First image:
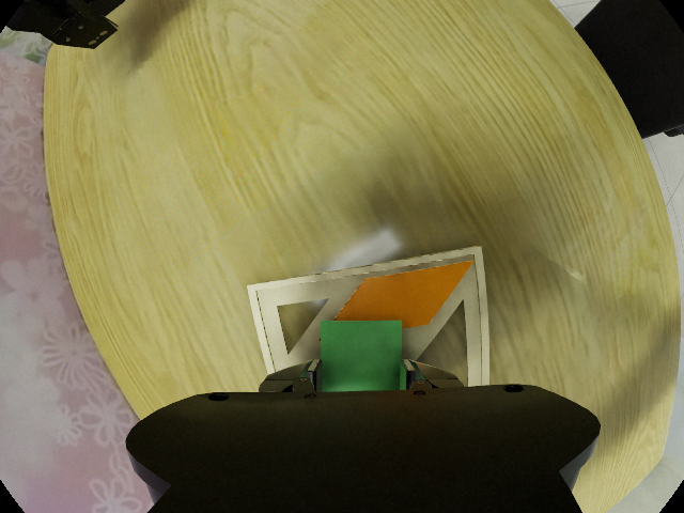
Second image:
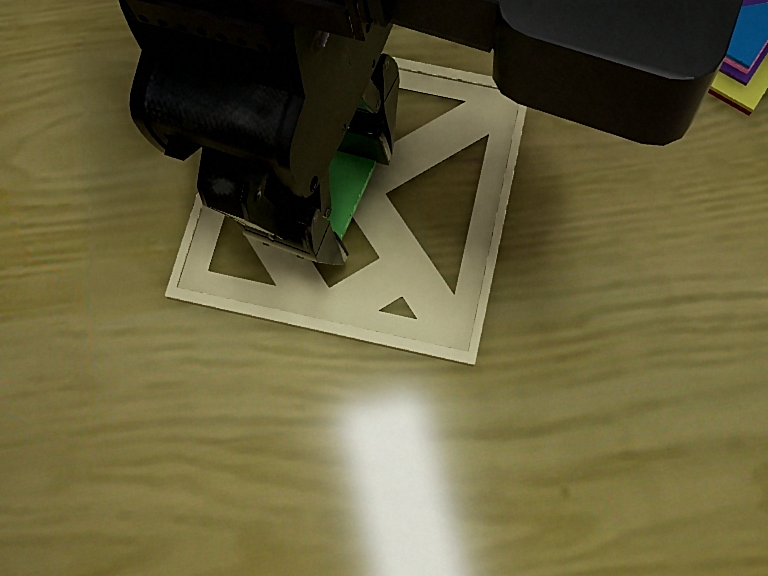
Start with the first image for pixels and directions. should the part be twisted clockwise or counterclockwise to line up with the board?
counterclockwise
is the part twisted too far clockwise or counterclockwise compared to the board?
clockwise
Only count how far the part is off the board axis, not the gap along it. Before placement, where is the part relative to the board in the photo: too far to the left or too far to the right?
It's too far to the left.
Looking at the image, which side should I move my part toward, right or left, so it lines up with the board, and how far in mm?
Right, 10 mm
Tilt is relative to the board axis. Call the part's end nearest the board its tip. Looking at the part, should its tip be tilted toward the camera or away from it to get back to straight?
toward
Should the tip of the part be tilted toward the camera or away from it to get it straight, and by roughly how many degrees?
Toward the camera, 11°
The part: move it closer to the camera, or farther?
Farther
